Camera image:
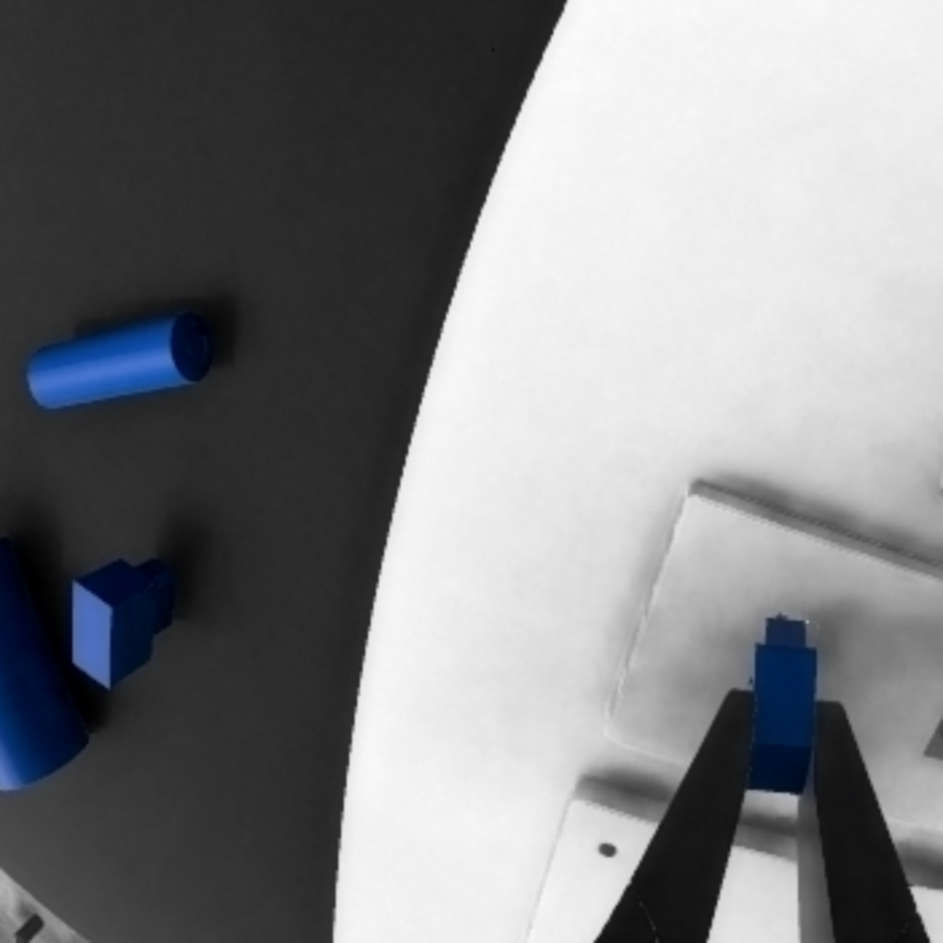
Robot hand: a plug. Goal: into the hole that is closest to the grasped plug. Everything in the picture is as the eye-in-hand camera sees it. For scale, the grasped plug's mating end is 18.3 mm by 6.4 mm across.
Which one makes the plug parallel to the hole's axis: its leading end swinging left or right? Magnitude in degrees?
Left, 4.4°

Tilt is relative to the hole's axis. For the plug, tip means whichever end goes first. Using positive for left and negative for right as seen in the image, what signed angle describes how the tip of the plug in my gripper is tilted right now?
-4.4°

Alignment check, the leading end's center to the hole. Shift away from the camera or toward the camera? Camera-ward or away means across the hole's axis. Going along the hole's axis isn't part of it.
Away

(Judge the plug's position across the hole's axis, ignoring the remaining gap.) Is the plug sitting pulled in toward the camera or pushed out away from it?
Pulled in toward the camera, 2.0 mm.

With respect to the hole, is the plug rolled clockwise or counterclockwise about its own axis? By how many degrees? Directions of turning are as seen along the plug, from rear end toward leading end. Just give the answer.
Counterclockwise, 15.2°

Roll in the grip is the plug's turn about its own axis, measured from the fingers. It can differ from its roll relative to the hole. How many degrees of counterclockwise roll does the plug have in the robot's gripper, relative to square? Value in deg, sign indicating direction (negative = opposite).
1.9

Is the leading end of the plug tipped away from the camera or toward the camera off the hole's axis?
Toward

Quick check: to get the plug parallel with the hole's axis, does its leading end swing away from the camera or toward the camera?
Away

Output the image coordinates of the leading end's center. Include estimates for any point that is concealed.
(780, 663)

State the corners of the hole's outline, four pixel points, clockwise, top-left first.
(778, 612), (819, 626), (779, 719), (739, 707)

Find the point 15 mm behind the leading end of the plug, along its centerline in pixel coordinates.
(779, 720)

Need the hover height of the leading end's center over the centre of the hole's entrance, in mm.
2.5 mm

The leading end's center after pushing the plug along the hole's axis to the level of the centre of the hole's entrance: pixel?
(779, 657)
